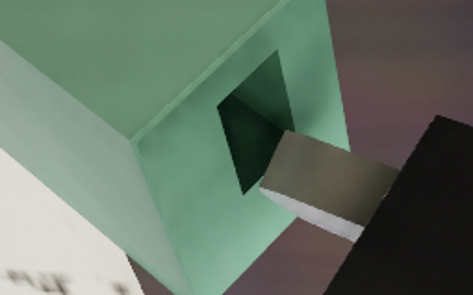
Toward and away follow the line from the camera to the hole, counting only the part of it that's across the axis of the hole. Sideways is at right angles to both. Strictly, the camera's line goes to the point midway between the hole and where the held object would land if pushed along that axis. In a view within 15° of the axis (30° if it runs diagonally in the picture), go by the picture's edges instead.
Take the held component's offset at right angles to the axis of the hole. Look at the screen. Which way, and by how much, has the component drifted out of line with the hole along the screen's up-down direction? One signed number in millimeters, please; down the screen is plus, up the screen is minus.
+2.6 mm
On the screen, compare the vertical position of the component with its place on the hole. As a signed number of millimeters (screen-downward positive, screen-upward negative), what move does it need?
-2.6 mm
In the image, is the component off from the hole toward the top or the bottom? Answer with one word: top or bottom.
bottom
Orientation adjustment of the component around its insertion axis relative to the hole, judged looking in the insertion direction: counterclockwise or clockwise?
clockwise
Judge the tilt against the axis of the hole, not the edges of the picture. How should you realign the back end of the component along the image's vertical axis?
Tilt it down
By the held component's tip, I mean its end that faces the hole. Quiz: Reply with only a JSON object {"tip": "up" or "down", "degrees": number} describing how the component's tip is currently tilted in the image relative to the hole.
{"tip": "down", "degrees": 13}
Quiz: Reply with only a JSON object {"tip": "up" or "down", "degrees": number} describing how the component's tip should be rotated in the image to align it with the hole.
{"tip": "up", "degrees": 13}
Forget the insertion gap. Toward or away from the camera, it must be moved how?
Toward the camera
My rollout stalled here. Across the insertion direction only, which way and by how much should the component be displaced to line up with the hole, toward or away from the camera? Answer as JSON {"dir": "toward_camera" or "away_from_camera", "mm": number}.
{"dir": "toward_camera", "mm": 6.1}
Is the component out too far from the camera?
Yes
